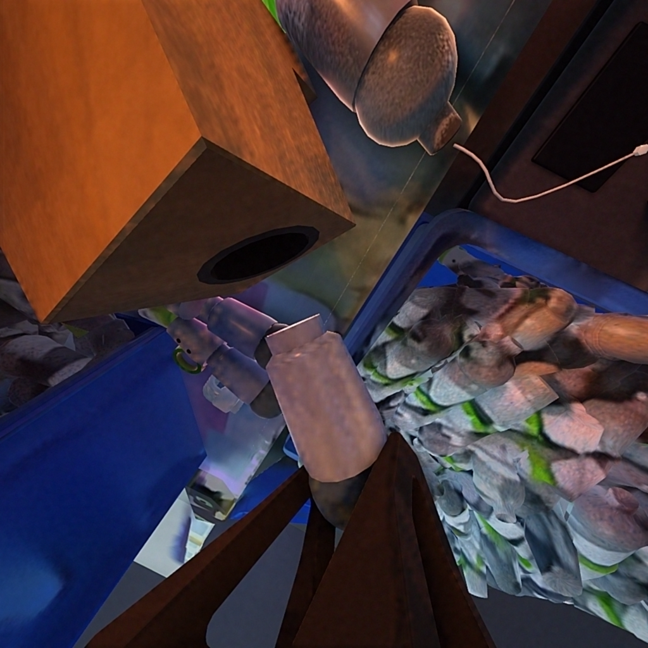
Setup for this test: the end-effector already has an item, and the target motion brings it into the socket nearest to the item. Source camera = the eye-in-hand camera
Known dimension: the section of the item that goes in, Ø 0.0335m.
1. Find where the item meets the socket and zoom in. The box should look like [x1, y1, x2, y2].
[70, 190, 450, 570]
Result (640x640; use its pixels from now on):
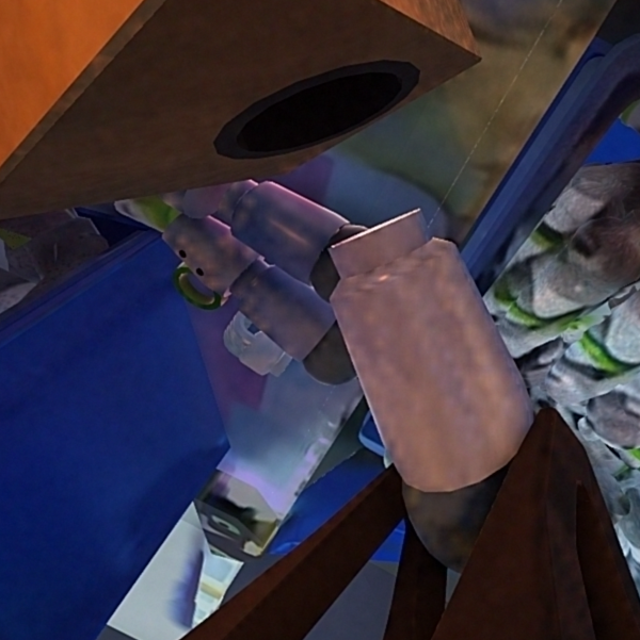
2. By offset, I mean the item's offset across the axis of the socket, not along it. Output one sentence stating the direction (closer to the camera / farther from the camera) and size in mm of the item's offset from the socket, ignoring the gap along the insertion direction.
The item is 6.6 mm farther from the camera.
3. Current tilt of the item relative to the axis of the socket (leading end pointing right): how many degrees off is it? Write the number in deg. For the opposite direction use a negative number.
0
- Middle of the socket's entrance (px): (324, 116)
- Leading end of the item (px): (374, 228)
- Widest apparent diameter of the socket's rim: 175 px
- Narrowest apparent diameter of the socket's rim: 53 px
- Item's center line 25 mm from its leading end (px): (419, 329)
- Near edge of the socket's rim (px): (310, 86)
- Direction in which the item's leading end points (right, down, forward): [-0.39, -0.92, -0.07]
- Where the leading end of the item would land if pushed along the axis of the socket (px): (328, 124)
